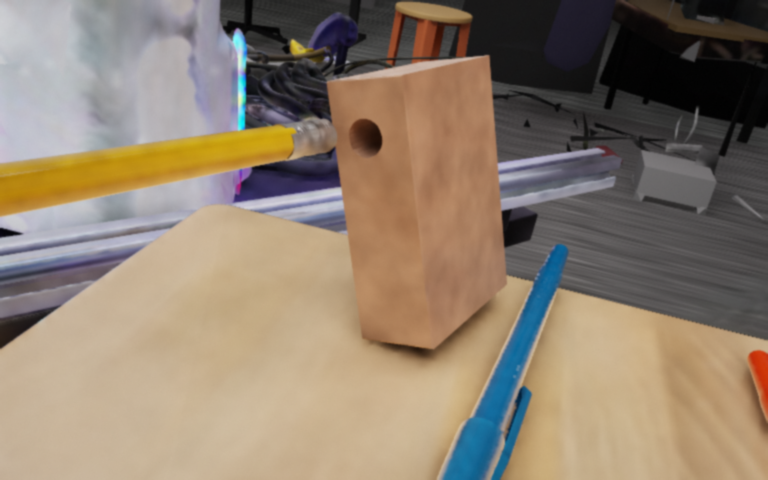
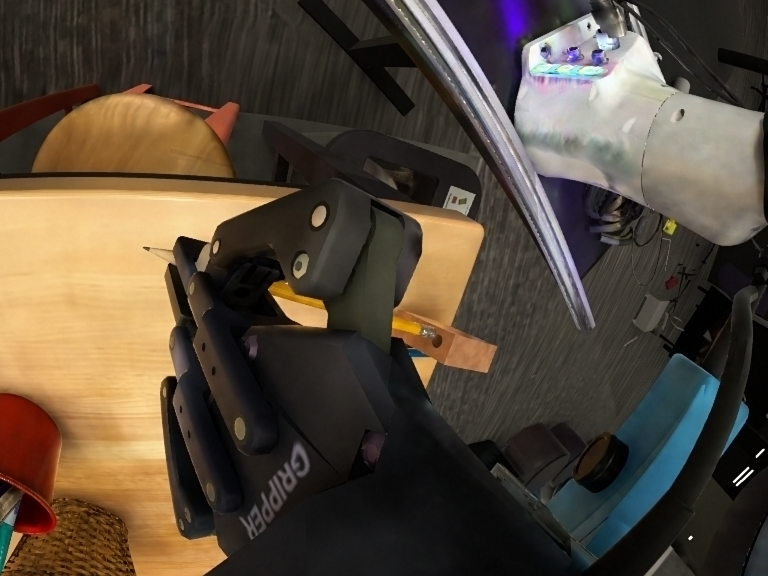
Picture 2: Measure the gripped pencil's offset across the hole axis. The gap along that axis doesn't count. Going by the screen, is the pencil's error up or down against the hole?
The error is up on the screen.

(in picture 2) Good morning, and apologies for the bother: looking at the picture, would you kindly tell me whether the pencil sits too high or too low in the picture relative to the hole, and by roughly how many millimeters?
Too high, by 4 mm

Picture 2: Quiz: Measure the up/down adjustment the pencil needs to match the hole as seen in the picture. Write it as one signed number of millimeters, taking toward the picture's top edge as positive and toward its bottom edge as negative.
-4 mm

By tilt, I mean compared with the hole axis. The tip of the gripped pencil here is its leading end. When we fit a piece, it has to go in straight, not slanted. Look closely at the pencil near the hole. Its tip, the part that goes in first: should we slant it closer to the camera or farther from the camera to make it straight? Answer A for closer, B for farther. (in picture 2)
A

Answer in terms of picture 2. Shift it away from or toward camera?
Away
